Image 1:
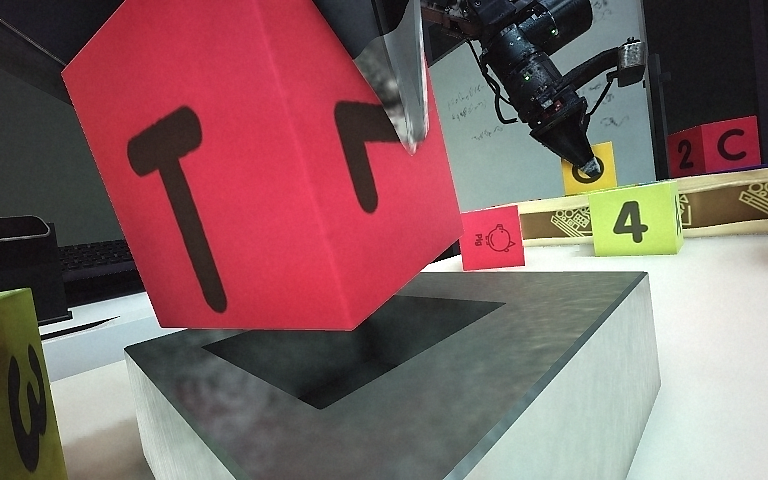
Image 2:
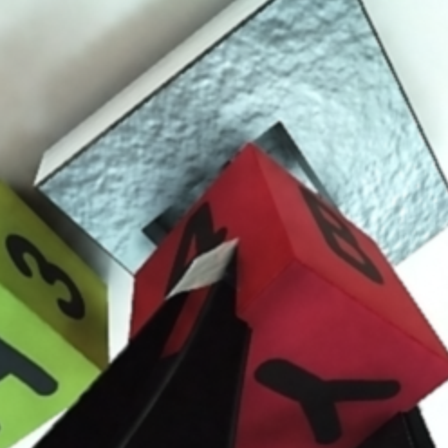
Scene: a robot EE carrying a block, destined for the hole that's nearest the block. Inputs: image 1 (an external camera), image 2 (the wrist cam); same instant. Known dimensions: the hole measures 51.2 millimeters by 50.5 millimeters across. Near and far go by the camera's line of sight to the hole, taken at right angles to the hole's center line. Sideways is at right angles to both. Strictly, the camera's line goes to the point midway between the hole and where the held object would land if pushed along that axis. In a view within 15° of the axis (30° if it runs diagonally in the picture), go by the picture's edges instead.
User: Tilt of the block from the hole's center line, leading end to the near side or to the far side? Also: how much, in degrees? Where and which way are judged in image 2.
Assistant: Near side, 2 deg

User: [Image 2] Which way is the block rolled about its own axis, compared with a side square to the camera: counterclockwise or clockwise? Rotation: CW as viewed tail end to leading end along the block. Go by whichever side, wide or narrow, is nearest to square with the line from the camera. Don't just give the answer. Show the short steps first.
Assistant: Across its leading end, its midline runs from (203, 311) to (317, 194)
Square to the camera, that would run from (174, 280) to (340, 232)
So it's rolled about 35° counterclockwise
Answer: Counterclockwise

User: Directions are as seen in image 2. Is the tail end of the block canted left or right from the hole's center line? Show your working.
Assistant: Leading end at (257, 255)
50 mm back along its center line: (297, 395)
If it were straight, that would be at (327, 374)
The difference has a component of 36.7 px left
At about 4.98 px/mm, that's 36.7 / 4.98 = 7.4 mm
Its tail end leans asin(7.4 / 50) = 9° that way, so its leading end points right
Answer: Left

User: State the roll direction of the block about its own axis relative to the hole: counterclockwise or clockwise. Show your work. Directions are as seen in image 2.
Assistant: Across its leading end, its midline runs from (203, 311) to (317, 194)
Matched to the hole, that would run from (188, 300) to (330, 208)
So it's rolled about 15° counterclockwise
Answer: Counterclockwise
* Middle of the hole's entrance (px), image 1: (351, 325)
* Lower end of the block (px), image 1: (326, 277)
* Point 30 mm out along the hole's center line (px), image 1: (330, 195)
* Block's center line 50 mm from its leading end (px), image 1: (258, 45)
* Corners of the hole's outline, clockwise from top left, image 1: (199, 347), (362, 293), (507, 302), (320, 410)
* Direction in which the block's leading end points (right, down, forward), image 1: [0.25, 0.96, 0.16]
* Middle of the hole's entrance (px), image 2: (258, 235)
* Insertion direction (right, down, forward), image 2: [-0.30, -0.44, 0.85]
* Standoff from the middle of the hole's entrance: 11.9 mm
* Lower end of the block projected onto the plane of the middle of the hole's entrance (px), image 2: (246, 237)
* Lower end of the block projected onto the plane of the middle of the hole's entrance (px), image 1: (335, 328)

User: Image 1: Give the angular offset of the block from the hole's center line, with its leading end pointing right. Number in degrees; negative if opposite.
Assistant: +7

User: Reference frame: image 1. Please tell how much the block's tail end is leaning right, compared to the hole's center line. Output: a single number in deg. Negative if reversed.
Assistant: -7
